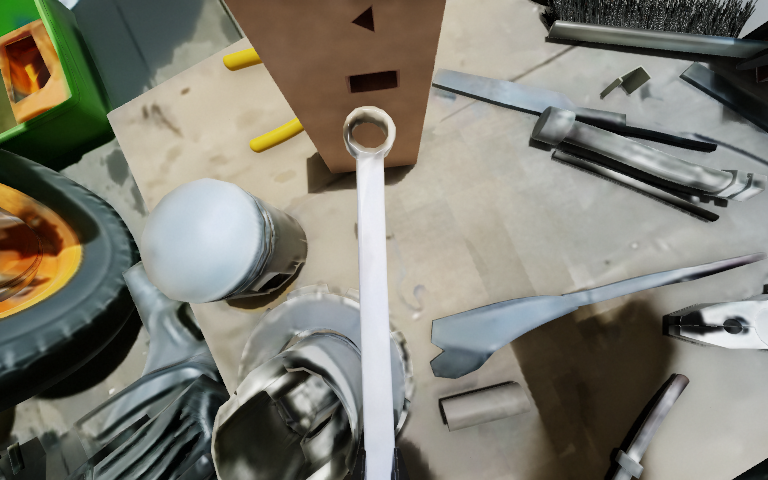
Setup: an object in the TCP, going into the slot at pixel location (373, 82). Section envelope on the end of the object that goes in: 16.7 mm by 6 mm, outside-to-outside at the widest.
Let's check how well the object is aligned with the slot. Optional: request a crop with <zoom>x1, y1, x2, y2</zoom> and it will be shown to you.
<zoom>110, 0, 560, 450</zoom>
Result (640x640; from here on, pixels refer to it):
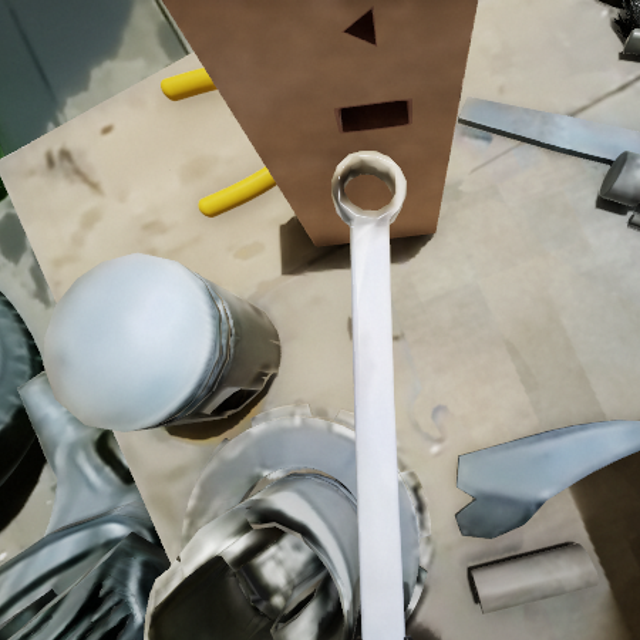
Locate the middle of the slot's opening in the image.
(374, 116)
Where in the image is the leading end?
(368, 158)
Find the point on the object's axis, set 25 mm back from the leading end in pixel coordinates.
(371, 263)
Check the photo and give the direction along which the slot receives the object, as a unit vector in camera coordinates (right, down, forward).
[-0.10, -0.98, 0.15]
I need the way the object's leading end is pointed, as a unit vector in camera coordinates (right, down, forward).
[-0.03, -1.00, 0.09]
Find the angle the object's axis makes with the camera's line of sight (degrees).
57
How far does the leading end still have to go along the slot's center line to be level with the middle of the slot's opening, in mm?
23 mm
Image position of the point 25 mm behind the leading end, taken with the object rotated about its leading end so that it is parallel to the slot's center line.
(378, 260)
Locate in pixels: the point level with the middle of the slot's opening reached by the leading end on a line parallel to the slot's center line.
(359, 73)
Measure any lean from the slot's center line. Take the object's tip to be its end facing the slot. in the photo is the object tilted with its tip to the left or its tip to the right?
right
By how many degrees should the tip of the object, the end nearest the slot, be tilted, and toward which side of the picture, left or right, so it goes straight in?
4° to the left
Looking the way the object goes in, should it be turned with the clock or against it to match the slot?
Against it
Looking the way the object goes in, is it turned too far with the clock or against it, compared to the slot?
With it
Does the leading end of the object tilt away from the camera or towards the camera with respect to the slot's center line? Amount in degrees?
3 deg towards
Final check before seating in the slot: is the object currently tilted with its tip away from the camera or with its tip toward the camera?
It is tilted with its tip 3° toward the camera.
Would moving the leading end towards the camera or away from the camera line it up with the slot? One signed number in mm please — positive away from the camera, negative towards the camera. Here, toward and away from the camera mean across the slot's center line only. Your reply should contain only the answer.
14
